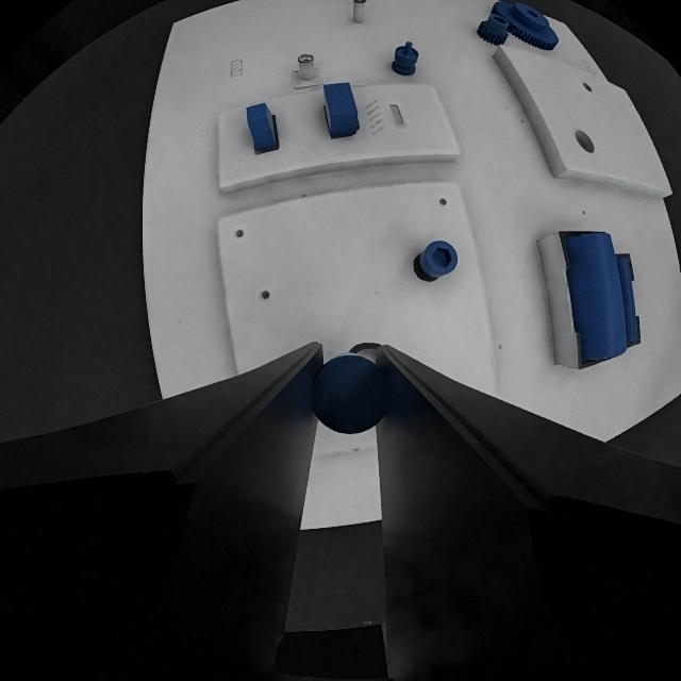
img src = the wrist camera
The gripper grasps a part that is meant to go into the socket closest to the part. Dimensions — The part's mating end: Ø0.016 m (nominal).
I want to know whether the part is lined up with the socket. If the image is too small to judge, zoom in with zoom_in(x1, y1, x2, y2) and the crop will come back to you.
zoom_in(280, 330, 410, 460)
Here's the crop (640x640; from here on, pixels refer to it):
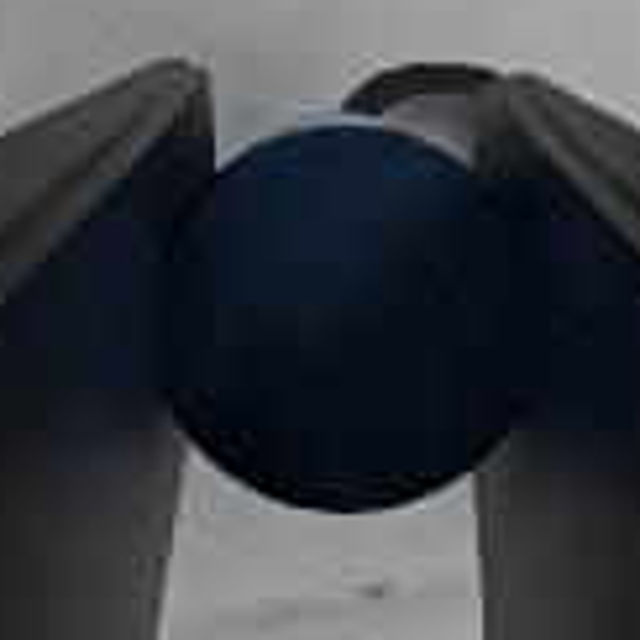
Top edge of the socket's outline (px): [443, 91]
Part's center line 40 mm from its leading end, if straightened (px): [353, 353]
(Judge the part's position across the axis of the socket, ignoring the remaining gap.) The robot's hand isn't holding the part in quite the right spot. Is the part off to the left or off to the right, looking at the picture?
It's off to the left.
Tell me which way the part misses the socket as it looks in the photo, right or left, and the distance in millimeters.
Left, 9 millimeters
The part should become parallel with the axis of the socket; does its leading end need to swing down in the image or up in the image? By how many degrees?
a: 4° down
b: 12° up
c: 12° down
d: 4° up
d
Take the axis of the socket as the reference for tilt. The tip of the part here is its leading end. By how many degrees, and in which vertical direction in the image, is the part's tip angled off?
4° down
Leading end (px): [335, 219]
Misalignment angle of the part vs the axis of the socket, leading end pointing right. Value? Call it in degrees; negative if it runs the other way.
+1
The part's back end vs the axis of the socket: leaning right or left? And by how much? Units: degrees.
Left, 1°
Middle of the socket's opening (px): [442, 195]
